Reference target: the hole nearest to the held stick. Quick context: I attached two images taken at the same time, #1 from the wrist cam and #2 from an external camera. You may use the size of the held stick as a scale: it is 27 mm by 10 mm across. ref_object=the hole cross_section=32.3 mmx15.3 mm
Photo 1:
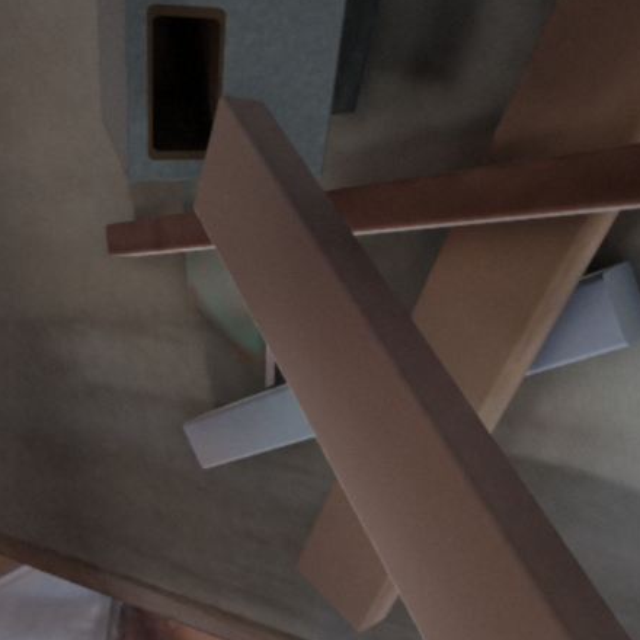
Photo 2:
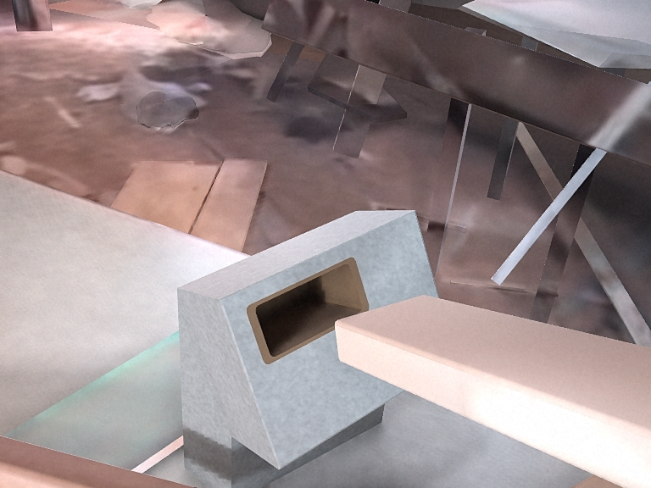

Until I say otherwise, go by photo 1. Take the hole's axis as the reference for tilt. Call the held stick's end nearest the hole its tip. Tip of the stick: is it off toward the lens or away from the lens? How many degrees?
Toward the lens, 3°

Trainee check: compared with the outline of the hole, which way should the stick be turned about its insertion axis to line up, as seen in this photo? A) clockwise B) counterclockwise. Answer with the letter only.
B

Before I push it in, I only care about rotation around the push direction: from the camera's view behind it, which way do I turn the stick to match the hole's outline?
Counterclockwise

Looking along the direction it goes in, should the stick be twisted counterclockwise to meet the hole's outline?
Yes.
